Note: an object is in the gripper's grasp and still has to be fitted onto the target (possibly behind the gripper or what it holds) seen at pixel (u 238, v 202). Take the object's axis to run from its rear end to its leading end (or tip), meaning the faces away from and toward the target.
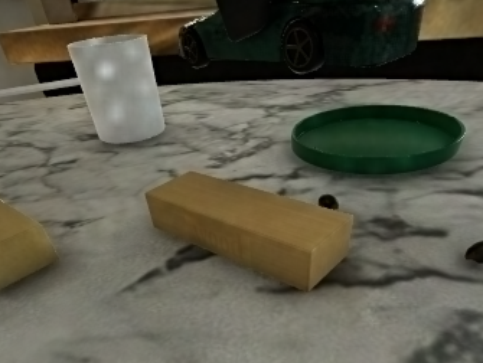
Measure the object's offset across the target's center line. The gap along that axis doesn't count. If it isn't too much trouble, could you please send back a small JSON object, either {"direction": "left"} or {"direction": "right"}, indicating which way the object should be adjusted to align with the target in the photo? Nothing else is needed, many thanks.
{"direction": "left"}

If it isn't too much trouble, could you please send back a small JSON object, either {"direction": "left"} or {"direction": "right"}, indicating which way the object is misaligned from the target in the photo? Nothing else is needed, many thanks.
{"direction": "right"}

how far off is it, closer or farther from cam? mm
farther, 11.9 mm

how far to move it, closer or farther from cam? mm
closer, 11.9 mm

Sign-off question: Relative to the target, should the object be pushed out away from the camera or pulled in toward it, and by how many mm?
In toward the camera, 11.9 mm
